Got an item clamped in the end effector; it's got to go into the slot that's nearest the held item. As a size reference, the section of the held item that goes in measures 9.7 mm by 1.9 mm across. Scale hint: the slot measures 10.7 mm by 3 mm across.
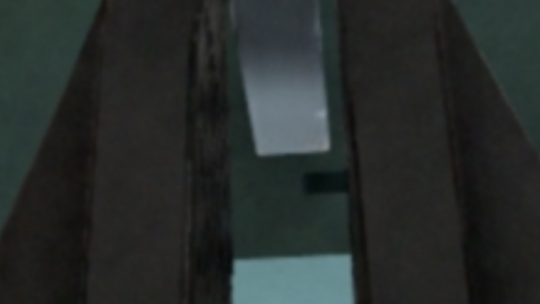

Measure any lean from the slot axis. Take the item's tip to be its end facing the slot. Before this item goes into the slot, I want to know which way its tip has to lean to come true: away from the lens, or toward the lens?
Away from the lens
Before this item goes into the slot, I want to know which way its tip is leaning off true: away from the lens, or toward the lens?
Toward the lens
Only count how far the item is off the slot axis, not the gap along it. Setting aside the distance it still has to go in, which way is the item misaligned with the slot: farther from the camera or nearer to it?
Farther
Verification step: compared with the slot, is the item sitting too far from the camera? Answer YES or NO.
YES
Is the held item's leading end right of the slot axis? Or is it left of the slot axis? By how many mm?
Left, 6 mm
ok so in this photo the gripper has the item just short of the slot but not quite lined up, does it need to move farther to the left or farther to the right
farther to the right
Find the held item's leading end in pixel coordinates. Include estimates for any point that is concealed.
(293, 147)
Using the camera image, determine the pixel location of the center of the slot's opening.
(340, 181)
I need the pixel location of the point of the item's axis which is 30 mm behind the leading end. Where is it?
(276, 26)
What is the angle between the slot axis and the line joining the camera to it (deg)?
17 degrees
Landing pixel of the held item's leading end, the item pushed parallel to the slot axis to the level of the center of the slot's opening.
(298, 172)
